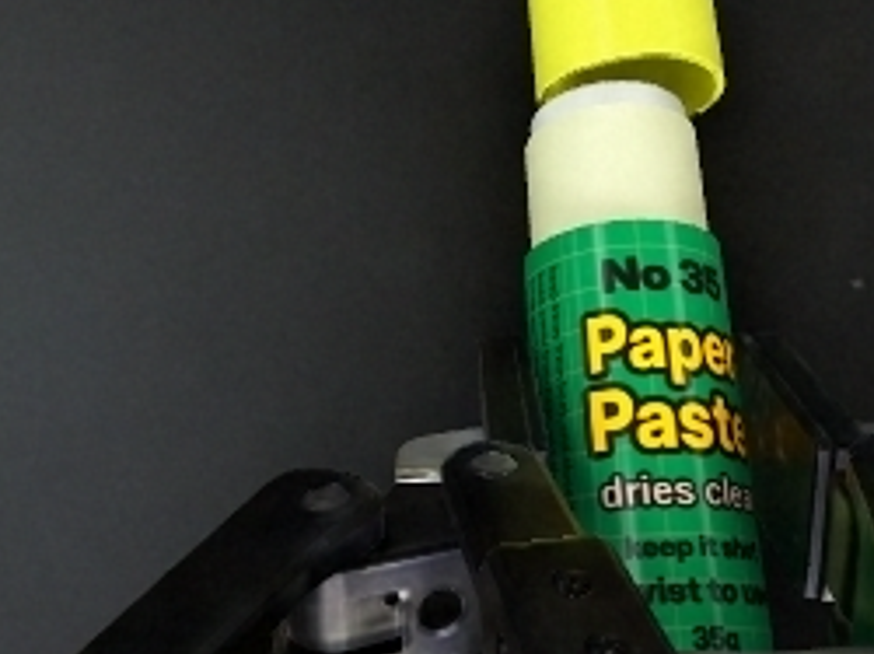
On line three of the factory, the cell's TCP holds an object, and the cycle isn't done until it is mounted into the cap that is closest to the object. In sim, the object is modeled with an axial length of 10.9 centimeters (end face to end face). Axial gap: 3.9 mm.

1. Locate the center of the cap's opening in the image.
[629, 98]
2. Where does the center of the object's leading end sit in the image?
[606, 118]
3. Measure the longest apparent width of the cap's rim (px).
173
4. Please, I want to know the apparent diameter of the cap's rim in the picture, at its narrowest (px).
73
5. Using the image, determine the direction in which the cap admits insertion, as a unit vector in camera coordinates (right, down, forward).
[-0.04, -0.95, 0.30]
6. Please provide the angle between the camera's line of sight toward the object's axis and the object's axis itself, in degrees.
61
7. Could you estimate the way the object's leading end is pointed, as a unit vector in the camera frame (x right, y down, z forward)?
[-0.02, -0.93, 0.37]
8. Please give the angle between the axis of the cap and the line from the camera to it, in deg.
64
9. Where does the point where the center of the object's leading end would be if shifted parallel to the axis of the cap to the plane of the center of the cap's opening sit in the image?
[604, 97]
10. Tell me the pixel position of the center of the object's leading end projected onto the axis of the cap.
[632, 120]
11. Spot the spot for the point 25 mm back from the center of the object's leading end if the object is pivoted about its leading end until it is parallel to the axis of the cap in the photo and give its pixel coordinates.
[622, 264]
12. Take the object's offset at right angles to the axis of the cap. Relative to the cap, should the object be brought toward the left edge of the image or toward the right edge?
It should be brought toward the right edge.
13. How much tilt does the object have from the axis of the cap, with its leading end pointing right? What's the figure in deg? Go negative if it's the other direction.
1
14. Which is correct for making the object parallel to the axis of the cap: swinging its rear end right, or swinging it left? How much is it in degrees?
1° right
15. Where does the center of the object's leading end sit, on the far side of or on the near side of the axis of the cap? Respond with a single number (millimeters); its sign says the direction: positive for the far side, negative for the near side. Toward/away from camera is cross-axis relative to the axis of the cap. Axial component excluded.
-1.8
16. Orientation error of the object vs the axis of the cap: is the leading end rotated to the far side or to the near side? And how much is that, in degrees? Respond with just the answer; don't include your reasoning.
4° to the far side
